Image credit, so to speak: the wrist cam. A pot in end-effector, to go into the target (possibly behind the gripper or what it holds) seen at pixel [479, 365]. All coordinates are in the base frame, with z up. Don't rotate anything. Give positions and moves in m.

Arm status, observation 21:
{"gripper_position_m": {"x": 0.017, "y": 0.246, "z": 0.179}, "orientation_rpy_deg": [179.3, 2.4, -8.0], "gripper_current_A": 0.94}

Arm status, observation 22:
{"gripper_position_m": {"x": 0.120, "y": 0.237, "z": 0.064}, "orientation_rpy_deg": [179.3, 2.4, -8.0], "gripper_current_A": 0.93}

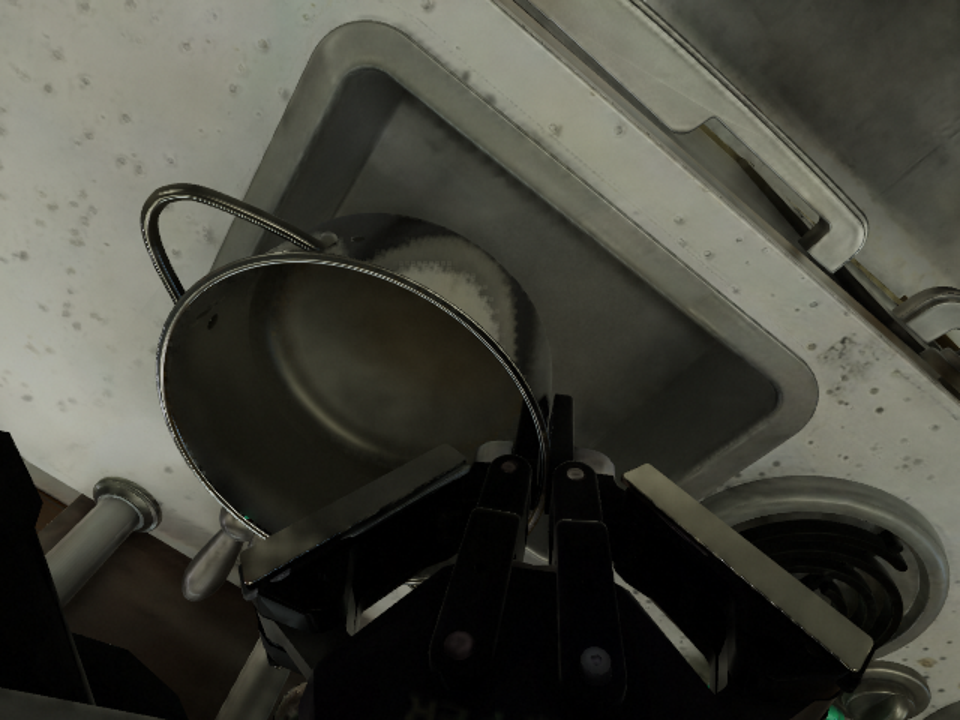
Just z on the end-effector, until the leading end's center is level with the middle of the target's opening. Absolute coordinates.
{"x": 0.120, "y": 0.237, "z": 0.031}

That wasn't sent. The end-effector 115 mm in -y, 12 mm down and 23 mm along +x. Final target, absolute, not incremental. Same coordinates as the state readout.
{"x": 0.143, "y": 0.122, "z": 0.052}

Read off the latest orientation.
[179.3, 2.4, -8.0]

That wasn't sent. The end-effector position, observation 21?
{"x": 0.017, "y": 0.246, "z": 0.179}
